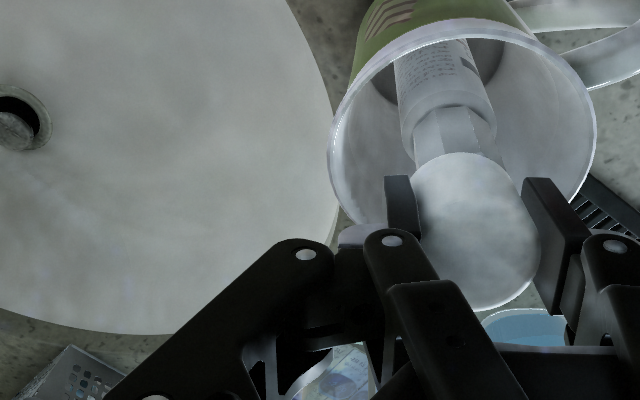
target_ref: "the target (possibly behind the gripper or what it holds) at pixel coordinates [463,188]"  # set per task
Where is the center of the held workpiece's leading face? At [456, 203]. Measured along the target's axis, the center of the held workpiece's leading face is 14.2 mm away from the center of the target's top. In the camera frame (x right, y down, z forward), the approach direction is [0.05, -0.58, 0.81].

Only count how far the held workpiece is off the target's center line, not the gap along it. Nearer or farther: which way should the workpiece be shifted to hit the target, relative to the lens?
Farther
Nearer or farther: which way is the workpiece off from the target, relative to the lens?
Nearer
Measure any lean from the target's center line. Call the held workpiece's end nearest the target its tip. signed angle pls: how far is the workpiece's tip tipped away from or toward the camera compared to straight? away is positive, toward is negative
+12°
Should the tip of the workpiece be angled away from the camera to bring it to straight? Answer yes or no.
no
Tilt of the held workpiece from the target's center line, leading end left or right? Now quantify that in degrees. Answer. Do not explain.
3° left
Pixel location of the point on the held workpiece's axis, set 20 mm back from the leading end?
[467, 233]
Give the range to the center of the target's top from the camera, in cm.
20.0 cm
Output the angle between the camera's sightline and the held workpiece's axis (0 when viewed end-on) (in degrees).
25
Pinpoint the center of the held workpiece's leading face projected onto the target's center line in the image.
[470, 215]
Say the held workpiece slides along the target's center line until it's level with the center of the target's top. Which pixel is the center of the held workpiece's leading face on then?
[450, 177]
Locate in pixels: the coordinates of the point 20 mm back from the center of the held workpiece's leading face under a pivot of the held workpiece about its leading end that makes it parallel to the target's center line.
[467, 246]
